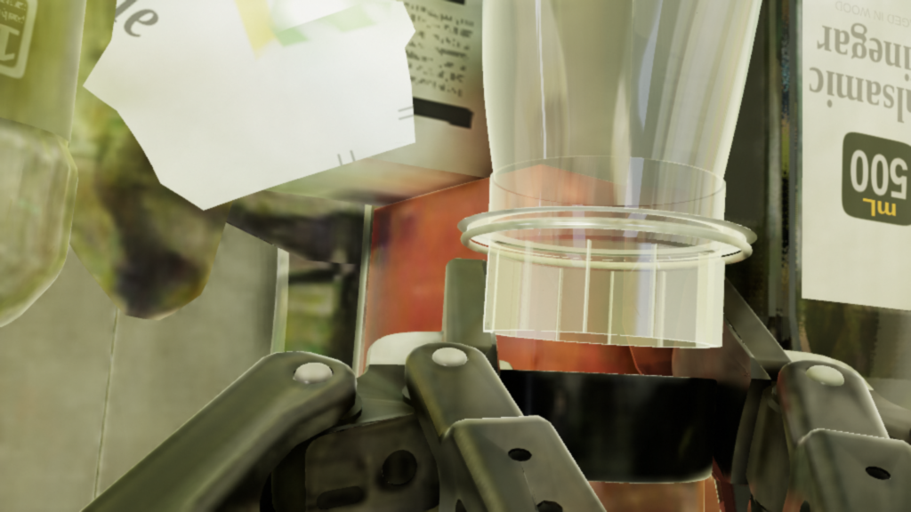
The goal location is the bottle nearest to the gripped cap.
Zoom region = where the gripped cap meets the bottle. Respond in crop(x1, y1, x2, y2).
crop(340, 102, 750, 512)
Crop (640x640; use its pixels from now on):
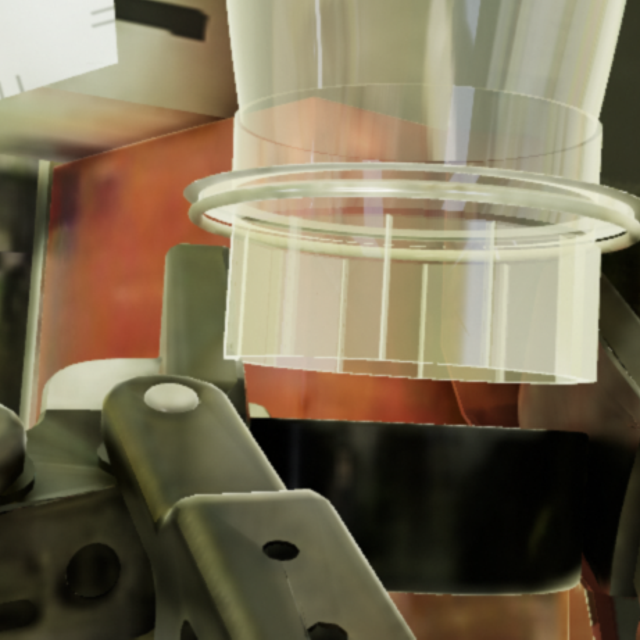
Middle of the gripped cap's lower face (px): (394, 423)
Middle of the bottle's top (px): (402, 370)
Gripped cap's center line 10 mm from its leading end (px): (391, 516)
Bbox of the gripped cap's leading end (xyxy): [209, 414, 587, 433]
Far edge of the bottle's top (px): (401, 377)
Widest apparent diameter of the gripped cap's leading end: 379 px
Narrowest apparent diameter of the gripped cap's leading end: 4 px
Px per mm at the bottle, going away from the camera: 0.5
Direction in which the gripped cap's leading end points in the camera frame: [0.05, -0.99, 0.13]
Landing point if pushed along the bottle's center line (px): (396, 378)
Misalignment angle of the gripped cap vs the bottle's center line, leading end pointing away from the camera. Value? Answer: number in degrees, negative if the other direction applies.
0
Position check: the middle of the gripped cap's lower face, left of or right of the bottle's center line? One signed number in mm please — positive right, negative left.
0
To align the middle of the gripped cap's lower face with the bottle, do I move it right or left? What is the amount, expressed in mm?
0 mm
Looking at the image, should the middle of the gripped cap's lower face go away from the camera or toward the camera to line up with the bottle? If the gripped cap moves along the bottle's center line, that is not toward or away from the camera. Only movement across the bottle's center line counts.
Toward
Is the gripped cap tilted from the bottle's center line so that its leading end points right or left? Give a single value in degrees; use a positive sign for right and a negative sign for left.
-1
